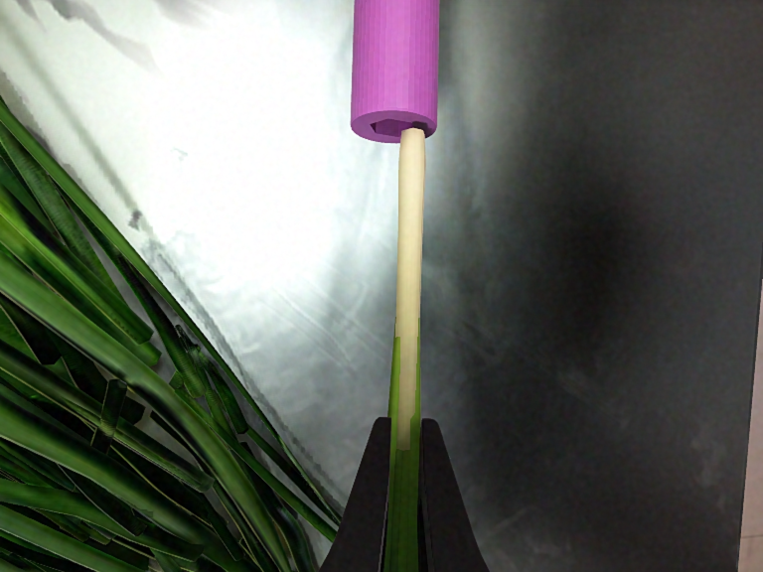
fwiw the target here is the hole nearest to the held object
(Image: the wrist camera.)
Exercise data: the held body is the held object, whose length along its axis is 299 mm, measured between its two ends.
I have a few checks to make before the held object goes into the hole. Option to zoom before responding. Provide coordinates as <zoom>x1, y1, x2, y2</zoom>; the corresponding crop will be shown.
<zoom>260, 60, 490, 290</zoom>
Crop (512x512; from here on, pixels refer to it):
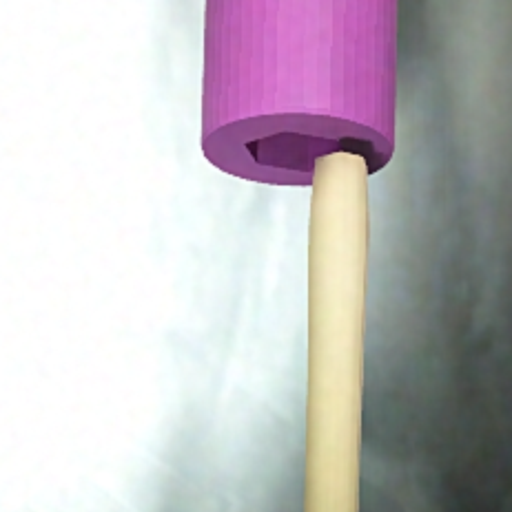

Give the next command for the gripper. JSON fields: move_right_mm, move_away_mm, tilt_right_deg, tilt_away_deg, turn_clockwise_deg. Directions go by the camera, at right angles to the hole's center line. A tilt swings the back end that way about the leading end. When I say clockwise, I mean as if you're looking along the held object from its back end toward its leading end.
{"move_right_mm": -4.9, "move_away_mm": 5.0, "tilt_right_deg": 0, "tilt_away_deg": 0, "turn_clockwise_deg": 0}

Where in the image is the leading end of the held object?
[341, 151]

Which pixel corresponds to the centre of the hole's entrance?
[297, 152]

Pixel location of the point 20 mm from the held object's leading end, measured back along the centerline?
[336, 330]

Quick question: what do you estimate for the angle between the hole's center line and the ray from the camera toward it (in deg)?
68

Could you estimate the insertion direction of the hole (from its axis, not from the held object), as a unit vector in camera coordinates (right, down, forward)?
[0.03, -1.00, 0.09]

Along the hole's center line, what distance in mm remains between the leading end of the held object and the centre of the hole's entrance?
1.8 mm

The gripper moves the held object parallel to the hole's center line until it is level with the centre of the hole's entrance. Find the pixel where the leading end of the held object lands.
[342, 135]
